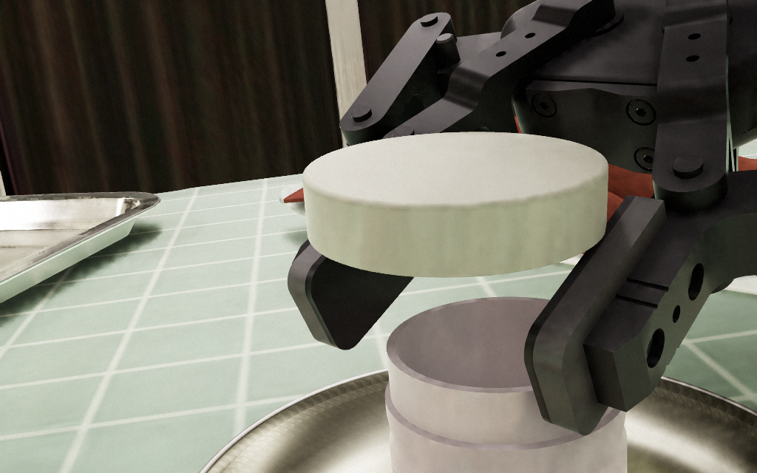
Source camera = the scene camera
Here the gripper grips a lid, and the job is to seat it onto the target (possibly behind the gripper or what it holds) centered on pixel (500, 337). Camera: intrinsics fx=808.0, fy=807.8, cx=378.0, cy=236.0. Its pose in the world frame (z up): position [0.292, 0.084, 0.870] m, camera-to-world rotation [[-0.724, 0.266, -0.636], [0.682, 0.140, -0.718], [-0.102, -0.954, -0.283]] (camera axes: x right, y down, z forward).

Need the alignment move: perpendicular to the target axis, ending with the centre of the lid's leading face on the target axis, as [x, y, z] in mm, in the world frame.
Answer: [-10.4, 0.2, 0.0]
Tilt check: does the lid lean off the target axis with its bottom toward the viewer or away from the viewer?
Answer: away
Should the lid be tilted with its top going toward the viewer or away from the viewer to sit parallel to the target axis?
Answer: away
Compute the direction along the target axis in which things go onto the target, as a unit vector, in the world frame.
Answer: [0.00, 0.00, -1.00]
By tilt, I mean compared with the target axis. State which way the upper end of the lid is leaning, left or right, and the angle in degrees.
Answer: Right, 3 degrees
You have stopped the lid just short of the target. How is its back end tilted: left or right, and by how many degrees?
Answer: Right, 3°
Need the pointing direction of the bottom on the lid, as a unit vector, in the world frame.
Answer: [0.01, -0.06, -1.00]
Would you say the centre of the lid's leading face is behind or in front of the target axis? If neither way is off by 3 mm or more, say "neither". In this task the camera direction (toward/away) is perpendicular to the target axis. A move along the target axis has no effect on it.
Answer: in front
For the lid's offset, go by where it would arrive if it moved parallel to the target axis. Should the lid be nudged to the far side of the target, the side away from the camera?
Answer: Yes
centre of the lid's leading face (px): (454, 224)
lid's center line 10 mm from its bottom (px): (452, 169)
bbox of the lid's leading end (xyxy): [307, 185, 606, 278]
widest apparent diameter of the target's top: 234 px
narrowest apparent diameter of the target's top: 97 px
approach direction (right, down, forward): [0.10, 0.95, 0.28]
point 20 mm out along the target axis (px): (494, 240)
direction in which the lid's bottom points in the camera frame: [0.06, 0.95, 0.32]
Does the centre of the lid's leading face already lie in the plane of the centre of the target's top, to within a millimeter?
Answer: no
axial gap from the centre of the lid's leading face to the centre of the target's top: 26.0 mm
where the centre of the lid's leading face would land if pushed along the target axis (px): (464, 355)
